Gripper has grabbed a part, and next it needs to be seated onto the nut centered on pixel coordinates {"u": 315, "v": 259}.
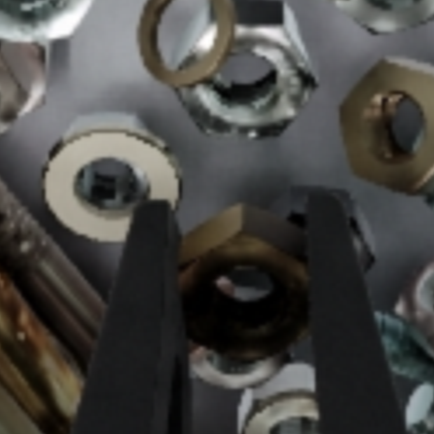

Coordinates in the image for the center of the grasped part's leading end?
[246, 267]
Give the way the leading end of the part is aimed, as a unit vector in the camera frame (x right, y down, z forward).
[0.03, -0.52, 0.85]
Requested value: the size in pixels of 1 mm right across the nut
8.5
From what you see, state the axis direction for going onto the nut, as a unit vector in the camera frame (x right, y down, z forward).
[0.02, -0.64, 0.77]
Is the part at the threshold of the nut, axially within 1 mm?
no
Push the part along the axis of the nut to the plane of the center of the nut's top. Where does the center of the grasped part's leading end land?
[246, 218]
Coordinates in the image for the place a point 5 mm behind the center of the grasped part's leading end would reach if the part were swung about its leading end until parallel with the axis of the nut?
[247, 297]
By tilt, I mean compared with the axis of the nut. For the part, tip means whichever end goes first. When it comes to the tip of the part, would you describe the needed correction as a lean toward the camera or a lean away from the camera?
Toward
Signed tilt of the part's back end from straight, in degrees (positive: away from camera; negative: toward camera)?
-9°
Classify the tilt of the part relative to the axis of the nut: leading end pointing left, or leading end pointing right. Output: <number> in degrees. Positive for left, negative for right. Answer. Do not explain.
0
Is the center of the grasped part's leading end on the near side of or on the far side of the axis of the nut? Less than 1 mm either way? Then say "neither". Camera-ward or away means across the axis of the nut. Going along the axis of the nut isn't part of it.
near side
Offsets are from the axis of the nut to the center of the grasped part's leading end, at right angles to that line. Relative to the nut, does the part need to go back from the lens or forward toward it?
Back from the lens, 6.6 mm.
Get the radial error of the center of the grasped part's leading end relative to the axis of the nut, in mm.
10.3
